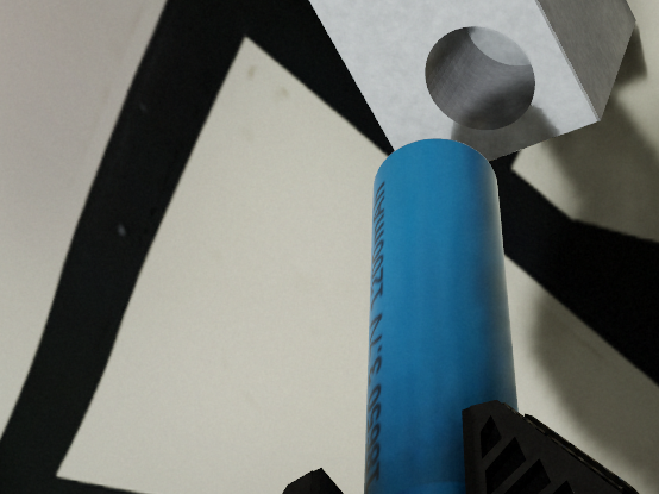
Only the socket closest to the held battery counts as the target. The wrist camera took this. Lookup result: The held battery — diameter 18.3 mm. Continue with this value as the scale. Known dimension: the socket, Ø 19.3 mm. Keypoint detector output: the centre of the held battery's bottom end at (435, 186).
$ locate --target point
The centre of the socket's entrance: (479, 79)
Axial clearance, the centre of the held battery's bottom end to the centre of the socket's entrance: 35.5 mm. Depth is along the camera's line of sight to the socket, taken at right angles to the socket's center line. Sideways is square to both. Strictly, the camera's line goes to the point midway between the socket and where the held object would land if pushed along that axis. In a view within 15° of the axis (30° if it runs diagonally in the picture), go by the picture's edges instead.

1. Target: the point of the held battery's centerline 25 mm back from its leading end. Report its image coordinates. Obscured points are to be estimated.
(438, 303)

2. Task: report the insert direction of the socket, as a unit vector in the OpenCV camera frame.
[0.26, -0.41, 0.88]

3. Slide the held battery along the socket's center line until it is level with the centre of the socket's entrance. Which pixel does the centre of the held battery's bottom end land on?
(489, 86)

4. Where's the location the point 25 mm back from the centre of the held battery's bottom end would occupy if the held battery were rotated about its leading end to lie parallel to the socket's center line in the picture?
(385, 277)

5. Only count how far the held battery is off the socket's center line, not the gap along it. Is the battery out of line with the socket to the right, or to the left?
right

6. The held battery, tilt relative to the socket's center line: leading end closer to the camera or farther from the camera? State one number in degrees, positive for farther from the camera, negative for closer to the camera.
-1

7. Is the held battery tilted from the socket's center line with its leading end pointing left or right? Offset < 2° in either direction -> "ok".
left

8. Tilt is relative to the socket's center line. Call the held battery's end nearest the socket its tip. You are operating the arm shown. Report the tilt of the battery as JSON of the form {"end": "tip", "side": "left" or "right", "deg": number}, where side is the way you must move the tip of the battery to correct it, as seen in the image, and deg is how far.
{"end": "tip", "side": "right", "deg": 18}
